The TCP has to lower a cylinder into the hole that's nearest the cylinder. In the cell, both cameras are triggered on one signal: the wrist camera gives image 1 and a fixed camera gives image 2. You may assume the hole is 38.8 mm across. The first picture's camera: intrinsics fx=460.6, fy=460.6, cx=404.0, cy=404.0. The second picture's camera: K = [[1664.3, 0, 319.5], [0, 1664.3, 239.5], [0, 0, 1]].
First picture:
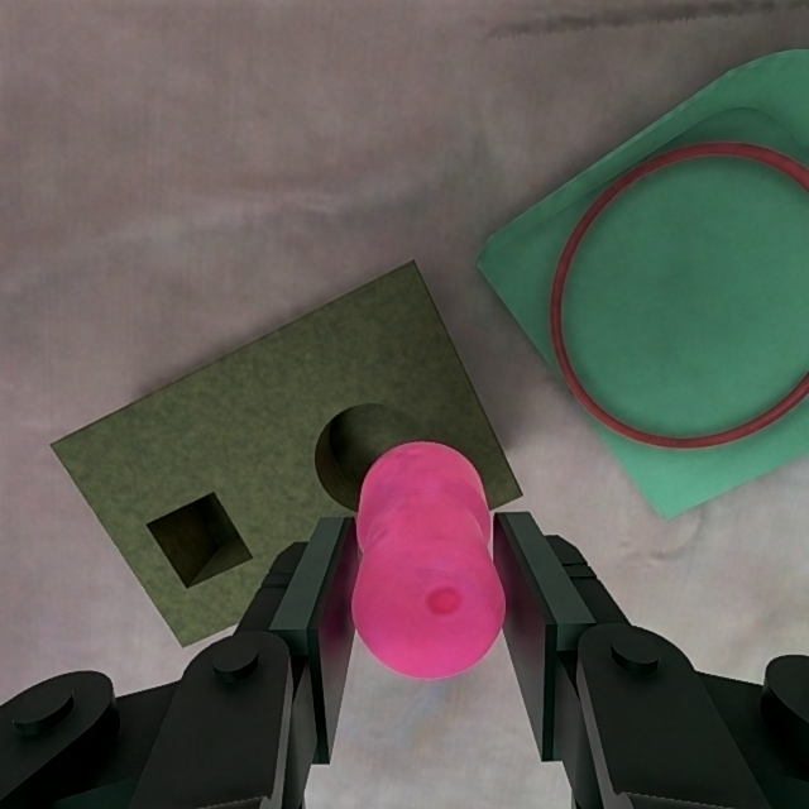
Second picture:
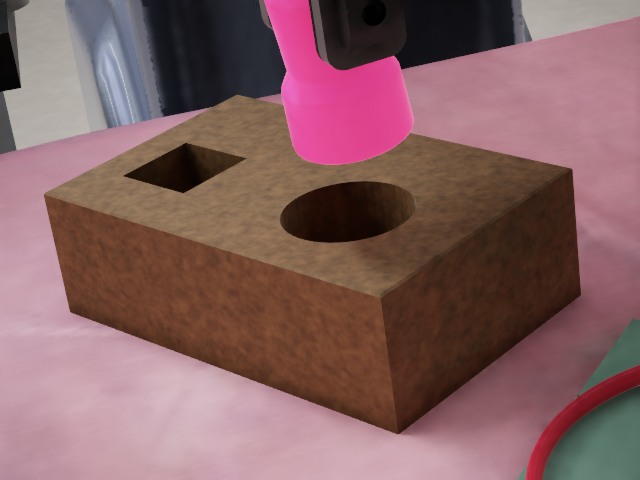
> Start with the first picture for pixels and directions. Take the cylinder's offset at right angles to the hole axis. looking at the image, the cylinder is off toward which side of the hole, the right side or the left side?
the right side
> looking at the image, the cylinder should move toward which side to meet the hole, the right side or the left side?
the left side
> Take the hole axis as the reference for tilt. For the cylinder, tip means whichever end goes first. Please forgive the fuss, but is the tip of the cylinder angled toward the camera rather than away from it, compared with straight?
Yes
